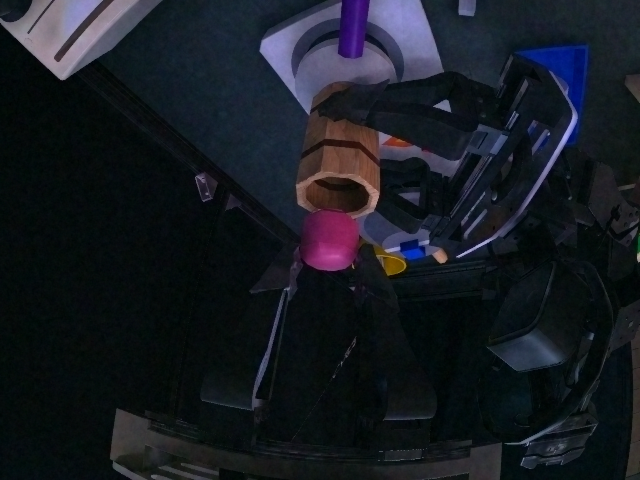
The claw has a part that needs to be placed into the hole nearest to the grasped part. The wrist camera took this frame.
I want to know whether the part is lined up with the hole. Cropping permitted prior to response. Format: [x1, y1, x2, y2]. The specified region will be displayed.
[260, 130, 420, 290]
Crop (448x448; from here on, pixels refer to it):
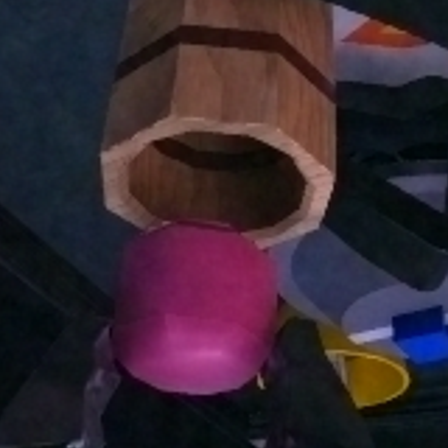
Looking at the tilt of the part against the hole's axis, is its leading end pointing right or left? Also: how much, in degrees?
Left, 0.2 degrees
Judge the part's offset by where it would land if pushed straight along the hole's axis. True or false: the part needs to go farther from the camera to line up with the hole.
False
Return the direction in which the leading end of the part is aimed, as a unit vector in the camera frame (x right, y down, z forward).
[0.10, -0.90, 0.43]
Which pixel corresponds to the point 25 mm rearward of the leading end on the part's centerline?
[188, 375]
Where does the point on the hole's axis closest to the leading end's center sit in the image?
[210, 240]
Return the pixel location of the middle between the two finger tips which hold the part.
[196, 323]
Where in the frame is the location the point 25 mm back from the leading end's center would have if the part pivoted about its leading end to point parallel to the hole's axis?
[187, 374]
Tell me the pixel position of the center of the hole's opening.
[214, 192]
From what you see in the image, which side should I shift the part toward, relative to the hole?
The right
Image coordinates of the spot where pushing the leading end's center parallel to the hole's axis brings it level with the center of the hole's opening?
[204, 199]
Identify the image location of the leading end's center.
[199, 246]
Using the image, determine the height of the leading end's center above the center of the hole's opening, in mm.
10 mm
